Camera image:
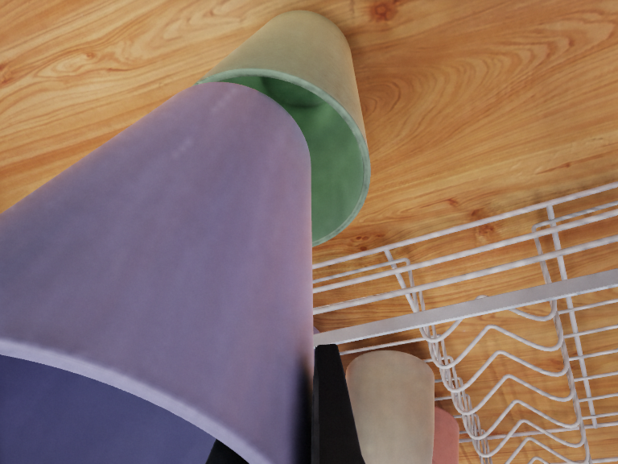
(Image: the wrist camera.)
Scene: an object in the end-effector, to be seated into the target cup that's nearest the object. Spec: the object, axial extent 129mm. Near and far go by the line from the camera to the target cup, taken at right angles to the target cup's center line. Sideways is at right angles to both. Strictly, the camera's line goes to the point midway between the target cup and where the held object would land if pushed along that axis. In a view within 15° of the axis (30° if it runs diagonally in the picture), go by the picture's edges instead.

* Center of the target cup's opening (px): (263,173)
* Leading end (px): (231,159)
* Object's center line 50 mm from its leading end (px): (192,237)
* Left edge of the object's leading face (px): (154,127)
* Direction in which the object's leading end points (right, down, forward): [0.10, -0.58, 0.81]
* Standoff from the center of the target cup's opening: 13.2 mm
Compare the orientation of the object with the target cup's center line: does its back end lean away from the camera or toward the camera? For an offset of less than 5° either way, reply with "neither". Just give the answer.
neither
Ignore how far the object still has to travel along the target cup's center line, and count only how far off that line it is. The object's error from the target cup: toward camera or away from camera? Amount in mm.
Toward camera, 8.9 mm.
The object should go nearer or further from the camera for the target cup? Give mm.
Further, 8.9 mm.
